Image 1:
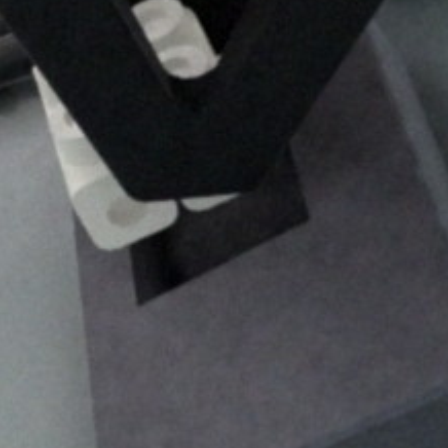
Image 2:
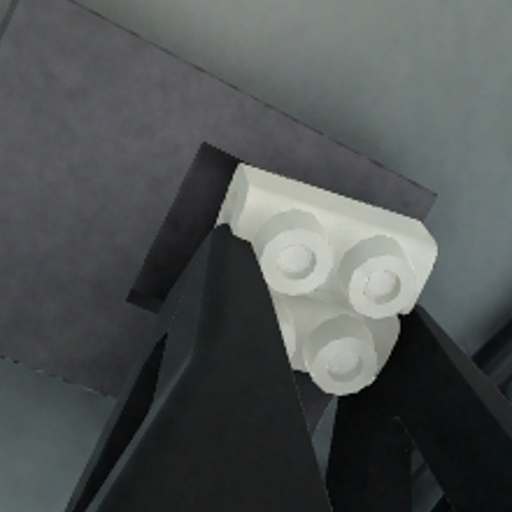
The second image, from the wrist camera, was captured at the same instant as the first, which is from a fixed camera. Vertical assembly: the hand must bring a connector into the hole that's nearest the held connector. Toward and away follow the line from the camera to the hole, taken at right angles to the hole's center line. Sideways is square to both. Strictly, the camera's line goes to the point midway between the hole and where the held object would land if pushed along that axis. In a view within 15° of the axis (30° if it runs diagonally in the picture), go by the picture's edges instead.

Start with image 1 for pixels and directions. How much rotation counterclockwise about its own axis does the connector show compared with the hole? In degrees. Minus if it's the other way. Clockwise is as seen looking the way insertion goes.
8.3

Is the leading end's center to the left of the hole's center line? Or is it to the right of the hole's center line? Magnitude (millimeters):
Left, 1.1 mm

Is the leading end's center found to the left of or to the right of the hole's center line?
Left

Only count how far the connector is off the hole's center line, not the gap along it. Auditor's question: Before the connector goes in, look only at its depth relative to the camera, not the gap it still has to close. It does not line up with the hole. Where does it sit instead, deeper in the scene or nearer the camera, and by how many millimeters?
Deeper in the scene, 5.4 mm

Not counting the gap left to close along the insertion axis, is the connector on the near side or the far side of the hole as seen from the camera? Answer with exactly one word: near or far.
far

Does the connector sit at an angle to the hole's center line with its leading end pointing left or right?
Left

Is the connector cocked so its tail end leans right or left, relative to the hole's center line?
Right

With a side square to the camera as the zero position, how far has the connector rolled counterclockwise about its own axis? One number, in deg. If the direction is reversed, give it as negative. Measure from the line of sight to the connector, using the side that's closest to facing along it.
-3.5
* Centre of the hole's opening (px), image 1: (204, 184)
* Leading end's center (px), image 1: (161, 153)
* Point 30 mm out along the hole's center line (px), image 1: (52, 25)
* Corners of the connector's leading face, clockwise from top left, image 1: (66, 130), (213, 62), (270, 180), (103, 255)
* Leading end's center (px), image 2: (300, 260)
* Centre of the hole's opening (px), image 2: (253, 262)
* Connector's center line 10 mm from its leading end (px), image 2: (314, 297)
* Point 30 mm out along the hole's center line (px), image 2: (308, 330)
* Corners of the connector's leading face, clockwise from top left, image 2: (239, 158), (414, 215), (352, 348), (184, 305)
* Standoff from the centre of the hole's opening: 3.4 mm
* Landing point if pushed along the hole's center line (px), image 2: (294, 255)
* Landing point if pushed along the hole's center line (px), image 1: (176, 169)

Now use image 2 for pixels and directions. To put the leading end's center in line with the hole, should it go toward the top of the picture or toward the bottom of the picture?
Down

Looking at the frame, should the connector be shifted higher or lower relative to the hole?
Lower
